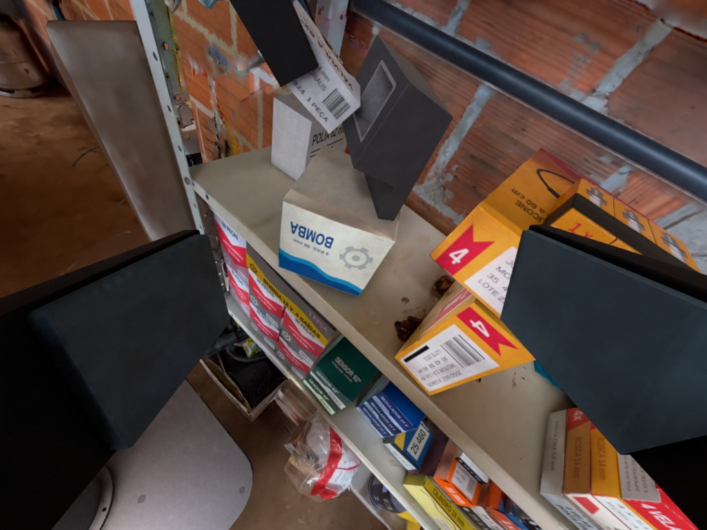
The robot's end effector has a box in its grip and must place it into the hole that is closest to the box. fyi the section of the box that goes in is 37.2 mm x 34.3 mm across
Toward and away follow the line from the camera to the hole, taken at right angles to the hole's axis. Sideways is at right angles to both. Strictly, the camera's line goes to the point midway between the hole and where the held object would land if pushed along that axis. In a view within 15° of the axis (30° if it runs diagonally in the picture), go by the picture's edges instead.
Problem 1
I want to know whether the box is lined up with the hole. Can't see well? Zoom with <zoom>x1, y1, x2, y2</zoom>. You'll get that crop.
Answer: <zoom>270, 30, 420, 180</zoom>
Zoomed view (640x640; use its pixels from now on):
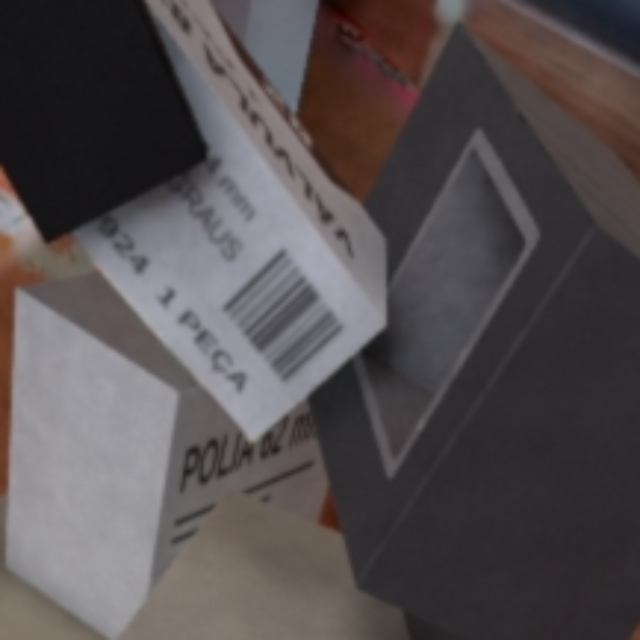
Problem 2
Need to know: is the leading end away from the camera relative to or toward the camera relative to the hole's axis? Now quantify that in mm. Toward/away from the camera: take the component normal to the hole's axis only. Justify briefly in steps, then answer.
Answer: Leading end at (319, 342), hole at (433, 305)
Gap along the axis ≈ 7.9 mm
Pushed straight in, it lands at (353, 362)
Its miss has a component of 48.6 px away from the camera
Scale that way ≈ 1.97 px/mm
Offset = 48.6 / 1.97 = 24.7 mm
So: Away, 24.7 mm
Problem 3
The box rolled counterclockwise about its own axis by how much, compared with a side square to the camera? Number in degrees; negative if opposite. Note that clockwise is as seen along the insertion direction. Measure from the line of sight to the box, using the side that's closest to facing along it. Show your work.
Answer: Across its leading end, its midline runs from (256, 398) to (388, 282)
Square to the camera, that would run from (258, 408) to (385, 273)
So it's rolled about 17° clockwise
So: -17
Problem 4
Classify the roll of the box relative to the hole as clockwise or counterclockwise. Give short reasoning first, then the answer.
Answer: Across its leading end, its midline runs from (256, 398) to (388, 282)
Matched to the hole, that would run from (256, 402) to (388, 278)
So it's rolled about 6° clockwise
So: Clockwise
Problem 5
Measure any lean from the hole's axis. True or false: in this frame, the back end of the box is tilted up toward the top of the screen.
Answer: True
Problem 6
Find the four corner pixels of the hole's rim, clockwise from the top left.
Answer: (473, 145), (531, 245), (394, 461), (357, 350)
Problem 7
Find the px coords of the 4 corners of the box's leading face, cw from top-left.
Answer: (261, 354), (387, 240), (389, 328), (251, 446)
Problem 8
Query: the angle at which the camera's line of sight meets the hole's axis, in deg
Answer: 68°
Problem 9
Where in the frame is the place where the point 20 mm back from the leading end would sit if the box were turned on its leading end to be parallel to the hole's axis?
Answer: (229, 288)
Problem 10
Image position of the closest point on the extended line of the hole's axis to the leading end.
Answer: (397, 281)
